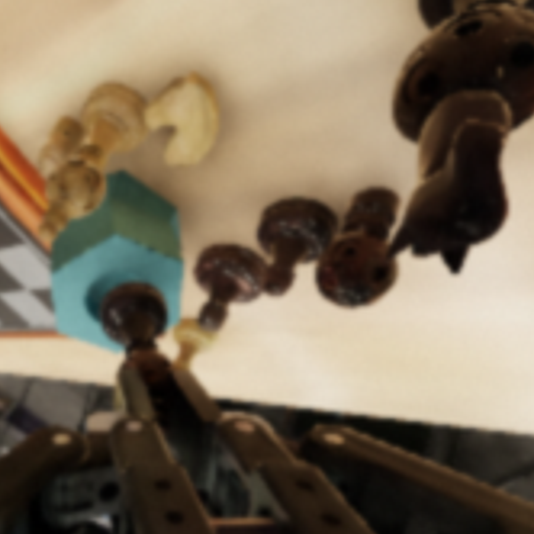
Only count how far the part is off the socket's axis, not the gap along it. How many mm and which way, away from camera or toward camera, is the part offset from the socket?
4.8 mm toward the camera.

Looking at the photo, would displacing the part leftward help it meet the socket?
Yes
